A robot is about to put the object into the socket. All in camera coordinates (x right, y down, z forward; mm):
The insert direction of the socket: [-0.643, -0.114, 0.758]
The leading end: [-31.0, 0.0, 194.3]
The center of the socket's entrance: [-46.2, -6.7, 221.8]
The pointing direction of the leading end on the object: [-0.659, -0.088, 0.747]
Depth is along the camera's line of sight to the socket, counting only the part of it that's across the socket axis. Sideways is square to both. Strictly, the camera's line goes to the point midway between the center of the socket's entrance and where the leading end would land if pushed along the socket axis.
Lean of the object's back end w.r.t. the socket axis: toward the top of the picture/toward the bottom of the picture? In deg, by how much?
2° up

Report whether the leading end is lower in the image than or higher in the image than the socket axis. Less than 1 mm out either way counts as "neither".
Lower

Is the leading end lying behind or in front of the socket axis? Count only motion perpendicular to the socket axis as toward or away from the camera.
In front

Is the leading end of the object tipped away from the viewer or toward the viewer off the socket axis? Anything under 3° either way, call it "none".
none
